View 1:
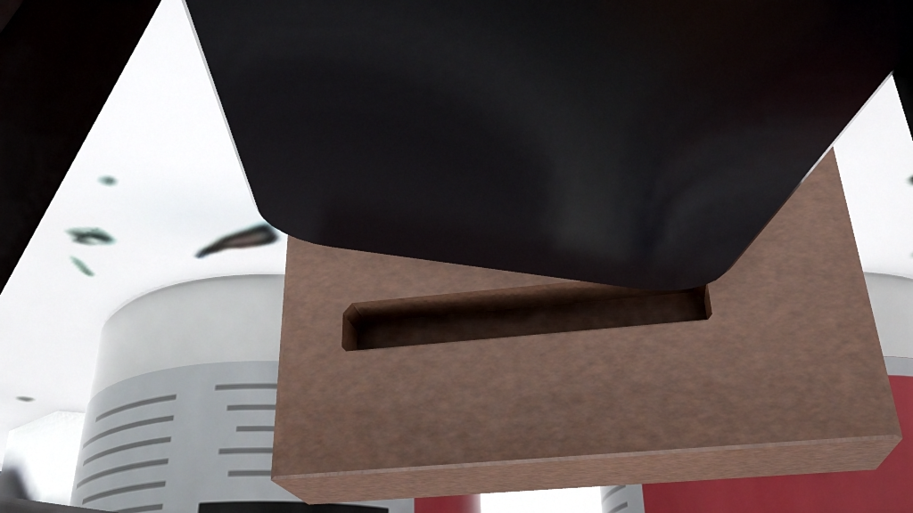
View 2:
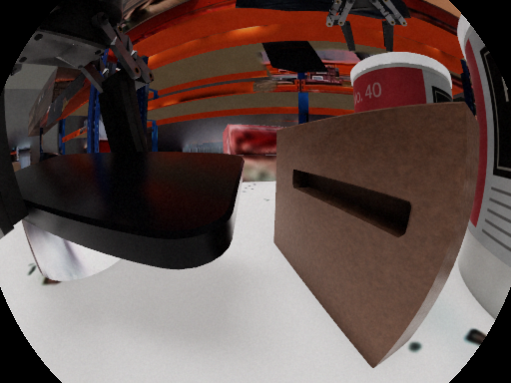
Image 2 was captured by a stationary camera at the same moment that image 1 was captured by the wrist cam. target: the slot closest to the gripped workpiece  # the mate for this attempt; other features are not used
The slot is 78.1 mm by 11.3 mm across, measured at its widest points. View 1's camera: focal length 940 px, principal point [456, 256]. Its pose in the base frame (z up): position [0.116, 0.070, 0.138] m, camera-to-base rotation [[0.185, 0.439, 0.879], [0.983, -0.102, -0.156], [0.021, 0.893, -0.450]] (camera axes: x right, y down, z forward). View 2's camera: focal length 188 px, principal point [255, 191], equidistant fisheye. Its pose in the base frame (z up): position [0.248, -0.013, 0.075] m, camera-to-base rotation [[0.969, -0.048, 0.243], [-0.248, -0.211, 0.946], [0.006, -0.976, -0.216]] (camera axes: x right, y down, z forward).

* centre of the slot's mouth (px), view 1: [520, 311]
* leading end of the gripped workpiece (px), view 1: [486, 245]
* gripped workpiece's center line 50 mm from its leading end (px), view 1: [517, 85]
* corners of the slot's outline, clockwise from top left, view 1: [343, 303], [705, 269], [713, 319], [341, 351]
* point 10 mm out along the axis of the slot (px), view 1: [513, 292]
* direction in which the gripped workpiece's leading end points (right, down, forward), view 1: [-0.05, 0.39, 0.92]
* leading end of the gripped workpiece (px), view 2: [240, 187]
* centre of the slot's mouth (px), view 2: [331, 191]
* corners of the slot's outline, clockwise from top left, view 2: [293, 169], [412, 202], [403, 240], [292, 187]
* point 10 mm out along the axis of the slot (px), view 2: [311, 193]
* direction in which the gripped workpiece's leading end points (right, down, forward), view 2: [1.00, 0.07, 0.03]
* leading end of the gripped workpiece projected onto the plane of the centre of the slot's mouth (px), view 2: [333, 183]
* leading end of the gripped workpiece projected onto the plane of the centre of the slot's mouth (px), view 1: [515, 328]
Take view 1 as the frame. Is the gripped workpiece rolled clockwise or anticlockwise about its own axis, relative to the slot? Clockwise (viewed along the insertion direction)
clockwise
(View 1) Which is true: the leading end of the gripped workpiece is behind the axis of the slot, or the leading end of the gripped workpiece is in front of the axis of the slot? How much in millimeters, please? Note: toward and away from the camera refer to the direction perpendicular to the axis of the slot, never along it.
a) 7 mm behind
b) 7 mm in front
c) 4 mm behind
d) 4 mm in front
d
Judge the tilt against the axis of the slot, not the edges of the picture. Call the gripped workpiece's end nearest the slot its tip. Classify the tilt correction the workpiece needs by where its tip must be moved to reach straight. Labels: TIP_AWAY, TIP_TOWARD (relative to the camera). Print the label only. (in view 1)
TIP_TOWARD
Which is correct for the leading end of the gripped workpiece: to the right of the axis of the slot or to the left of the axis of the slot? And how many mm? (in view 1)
left, 2 mm
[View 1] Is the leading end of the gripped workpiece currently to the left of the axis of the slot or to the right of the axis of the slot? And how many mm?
left, 2 mm
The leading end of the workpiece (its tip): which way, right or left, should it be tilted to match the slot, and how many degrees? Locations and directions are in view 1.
Right, 12°
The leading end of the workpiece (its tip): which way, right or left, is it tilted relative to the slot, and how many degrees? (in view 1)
Left, 12°
